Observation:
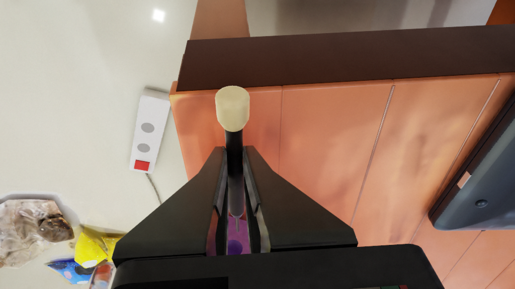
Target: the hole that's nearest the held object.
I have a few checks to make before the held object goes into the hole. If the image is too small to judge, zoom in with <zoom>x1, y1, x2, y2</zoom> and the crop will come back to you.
<zoom>190, 170, 290, 270</zoom>
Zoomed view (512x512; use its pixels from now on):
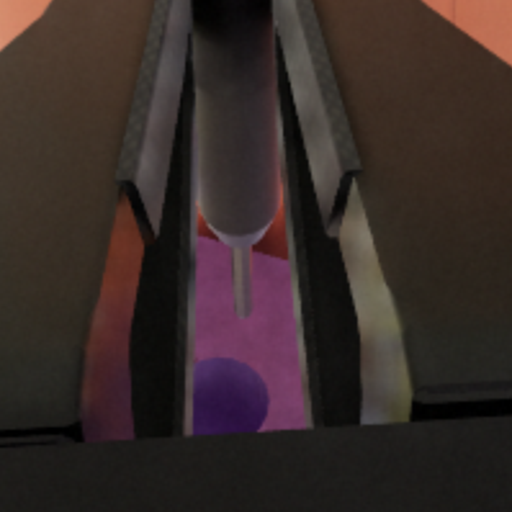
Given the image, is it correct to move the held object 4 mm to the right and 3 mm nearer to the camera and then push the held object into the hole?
No. That move goes the wrong way. Swing the held object's rear end 8° further from the camera, pivoting on its leading end. Shift the held object 4 mm to the left and 3 mm nearer to the camera. Then guide it straight in.
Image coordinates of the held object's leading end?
x=244, y=318
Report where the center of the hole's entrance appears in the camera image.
x=217, y=402
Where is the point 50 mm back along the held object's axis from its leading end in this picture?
x=235, y=91
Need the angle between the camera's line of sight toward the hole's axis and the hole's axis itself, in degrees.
31°
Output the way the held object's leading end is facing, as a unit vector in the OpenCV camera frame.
[-0.03, 0.66, 0.75]
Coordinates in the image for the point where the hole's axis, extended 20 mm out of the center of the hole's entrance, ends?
x=212, y=311
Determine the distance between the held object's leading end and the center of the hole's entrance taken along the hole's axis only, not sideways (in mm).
14 mm
